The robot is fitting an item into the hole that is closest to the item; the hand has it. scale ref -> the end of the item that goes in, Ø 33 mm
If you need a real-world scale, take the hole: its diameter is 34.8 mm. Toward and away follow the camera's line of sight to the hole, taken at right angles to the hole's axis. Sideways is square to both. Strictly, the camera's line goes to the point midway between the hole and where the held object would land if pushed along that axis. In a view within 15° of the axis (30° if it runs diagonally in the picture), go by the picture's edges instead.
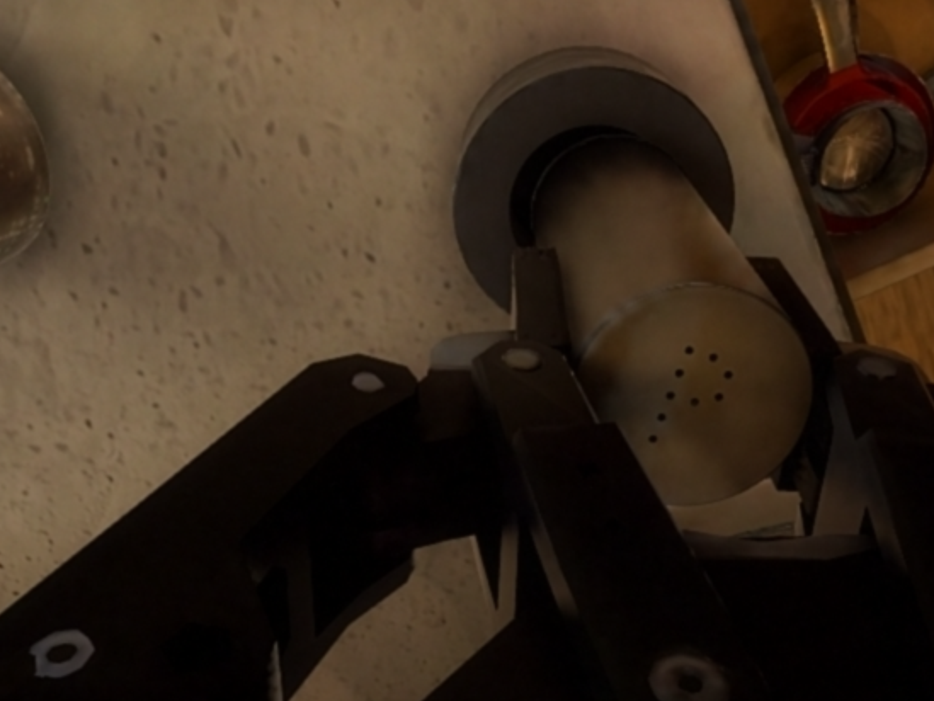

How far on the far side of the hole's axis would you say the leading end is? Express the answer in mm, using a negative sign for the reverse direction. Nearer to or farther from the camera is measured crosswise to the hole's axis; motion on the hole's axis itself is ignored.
1.4
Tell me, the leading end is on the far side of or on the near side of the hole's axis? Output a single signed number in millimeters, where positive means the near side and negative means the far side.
-1.4
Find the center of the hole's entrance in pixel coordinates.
(594, 210)
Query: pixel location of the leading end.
(612, 215)
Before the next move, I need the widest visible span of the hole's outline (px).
172
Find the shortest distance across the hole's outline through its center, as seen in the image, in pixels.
164
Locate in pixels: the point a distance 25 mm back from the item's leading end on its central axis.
(629, 256)
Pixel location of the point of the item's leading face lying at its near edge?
(585, 138)
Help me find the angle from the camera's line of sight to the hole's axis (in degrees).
18
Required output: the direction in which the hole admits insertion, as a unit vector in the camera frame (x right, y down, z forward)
[-0.05, -0.39, 0.92]
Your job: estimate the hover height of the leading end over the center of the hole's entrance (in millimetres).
2.4
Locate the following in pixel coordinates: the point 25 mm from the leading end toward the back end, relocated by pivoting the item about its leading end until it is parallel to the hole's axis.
(628, 257)
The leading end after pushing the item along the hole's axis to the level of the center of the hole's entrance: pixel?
(611, 212)
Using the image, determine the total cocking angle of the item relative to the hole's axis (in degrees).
1
